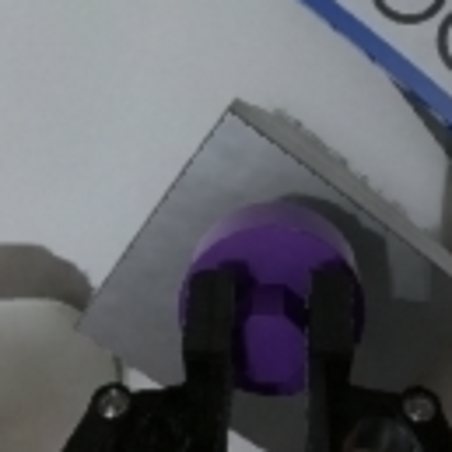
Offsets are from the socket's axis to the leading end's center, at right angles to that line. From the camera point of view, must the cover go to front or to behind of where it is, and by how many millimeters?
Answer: To behind, 26.2 mm
